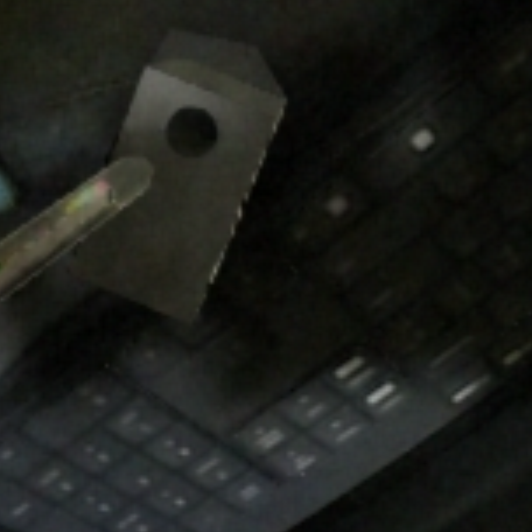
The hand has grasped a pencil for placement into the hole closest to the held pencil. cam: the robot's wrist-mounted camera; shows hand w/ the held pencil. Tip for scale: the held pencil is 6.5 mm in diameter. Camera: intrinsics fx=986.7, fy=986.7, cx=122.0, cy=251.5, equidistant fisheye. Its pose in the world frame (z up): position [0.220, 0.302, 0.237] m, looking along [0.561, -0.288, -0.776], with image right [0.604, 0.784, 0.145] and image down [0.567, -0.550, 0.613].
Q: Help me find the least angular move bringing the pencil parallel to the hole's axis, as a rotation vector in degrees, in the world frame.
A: [-21, 0, -13]
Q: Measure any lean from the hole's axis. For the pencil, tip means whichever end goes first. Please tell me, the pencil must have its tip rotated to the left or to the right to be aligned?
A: To the left.
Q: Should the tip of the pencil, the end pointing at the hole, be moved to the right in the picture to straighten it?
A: No
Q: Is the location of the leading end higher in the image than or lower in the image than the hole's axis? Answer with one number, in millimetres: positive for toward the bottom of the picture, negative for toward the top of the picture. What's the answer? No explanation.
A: 3
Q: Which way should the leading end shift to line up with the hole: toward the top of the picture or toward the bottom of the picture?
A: up
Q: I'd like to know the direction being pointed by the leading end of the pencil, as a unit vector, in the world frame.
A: [0.48, 0.43, -0.76]
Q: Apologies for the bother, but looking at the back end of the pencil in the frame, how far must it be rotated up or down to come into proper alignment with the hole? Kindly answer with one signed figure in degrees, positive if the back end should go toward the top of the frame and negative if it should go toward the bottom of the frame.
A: +15°
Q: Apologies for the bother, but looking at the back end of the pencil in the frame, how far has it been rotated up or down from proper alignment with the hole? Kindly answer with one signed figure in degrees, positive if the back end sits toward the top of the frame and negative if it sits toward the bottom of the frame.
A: -15°
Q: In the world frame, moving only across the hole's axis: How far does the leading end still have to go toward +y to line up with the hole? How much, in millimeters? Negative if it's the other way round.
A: 5
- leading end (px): (140, 169)
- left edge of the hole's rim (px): (165, 131)
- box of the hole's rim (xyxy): [166, 106, 217, 157]
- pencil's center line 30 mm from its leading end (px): (34, 246)
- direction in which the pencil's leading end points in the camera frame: [0.52, -0.43, 0.74]
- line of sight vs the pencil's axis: 38°
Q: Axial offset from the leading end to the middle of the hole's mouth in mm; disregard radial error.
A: Can't tell exactly from nearly end-on: roughly 20 to 41 mm. A side view would help.
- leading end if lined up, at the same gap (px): (163, 153)
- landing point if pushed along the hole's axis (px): (172, 145)
